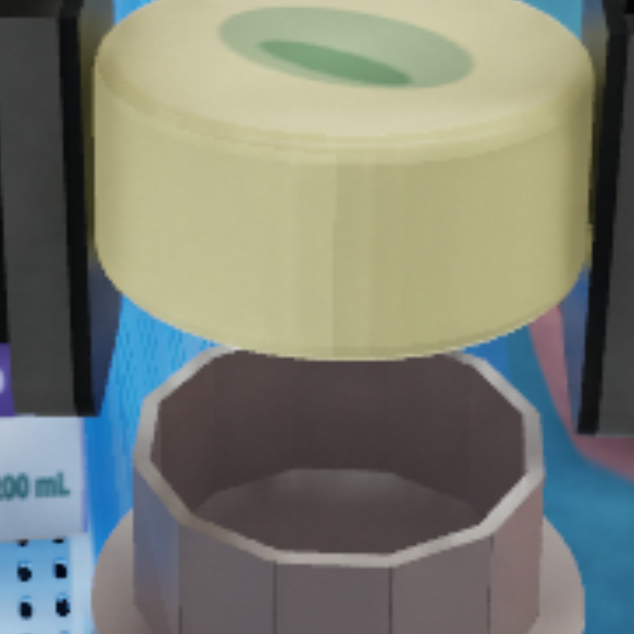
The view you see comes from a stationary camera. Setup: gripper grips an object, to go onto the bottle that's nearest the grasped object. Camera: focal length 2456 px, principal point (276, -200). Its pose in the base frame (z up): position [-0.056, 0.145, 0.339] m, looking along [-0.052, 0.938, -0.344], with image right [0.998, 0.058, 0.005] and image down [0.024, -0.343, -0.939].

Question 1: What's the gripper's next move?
Tilt the object's back end 5 degrees nearer to the camera, pivoting on its leading end. Shift the object 4.2 mm nearer to the camera. Then guide it straight on.
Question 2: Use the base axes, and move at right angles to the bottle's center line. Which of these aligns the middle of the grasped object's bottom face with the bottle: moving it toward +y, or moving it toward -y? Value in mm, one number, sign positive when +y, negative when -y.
-4.2
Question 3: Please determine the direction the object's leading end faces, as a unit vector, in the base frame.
[0.00, -0.09, -1.00]
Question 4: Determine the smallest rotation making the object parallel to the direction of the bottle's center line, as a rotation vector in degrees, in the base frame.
[5, 0, 0]
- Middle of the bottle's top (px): (338, 436)
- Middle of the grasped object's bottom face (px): (340, 251)
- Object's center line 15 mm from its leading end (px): (343, 80)
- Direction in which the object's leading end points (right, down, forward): [-0.01, 0.97, 0.26]
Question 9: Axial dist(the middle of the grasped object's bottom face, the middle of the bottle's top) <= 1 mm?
No
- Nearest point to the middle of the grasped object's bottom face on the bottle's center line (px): (340, 277)
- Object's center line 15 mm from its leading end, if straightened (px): (342, 87)
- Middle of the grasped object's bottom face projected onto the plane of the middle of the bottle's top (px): (337, 407)
